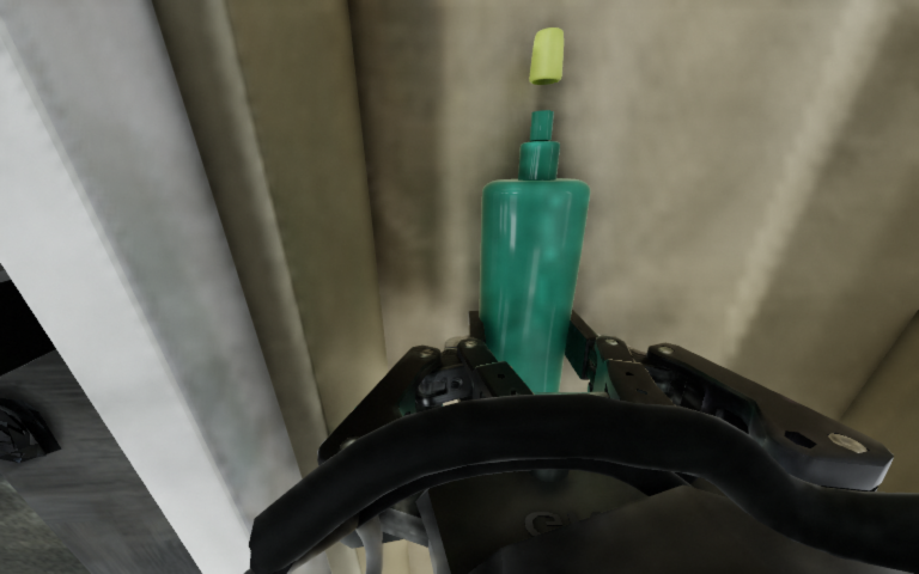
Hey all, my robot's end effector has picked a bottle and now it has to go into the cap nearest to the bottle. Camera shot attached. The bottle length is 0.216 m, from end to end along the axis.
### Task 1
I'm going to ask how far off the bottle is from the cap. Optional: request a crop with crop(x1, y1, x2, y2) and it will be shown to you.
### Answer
crop(500, 70, 640, 210)
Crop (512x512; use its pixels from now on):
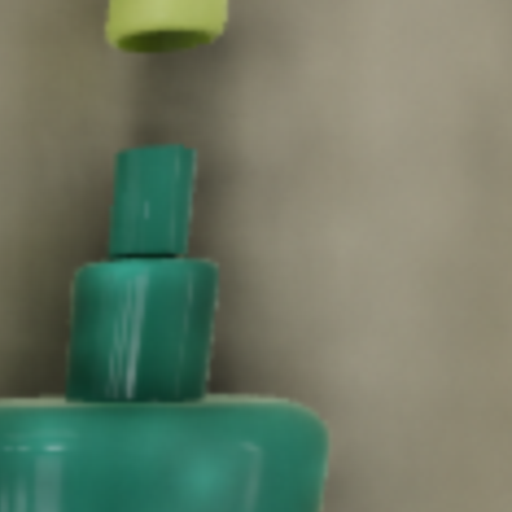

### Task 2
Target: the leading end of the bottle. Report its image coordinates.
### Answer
(155, 152)

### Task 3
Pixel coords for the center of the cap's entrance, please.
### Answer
(164, 41)

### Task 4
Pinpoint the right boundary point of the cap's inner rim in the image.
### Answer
(213, 37)

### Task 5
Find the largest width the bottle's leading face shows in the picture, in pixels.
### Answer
82 px

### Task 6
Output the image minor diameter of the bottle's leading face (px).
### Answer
13 px

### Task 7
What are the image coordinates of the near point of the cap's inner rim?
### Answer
(165, 29)

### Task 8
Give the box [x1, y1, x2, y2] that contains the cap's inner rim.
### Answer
[116, 29, 212, 51]

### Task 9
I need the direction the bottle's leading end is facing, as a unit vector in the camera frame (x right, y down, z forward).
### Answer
[-0.01, -0.92, -0.39]

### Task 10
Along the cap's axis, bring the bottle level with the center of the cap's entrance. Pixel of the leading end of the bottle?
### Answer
(165, 44)
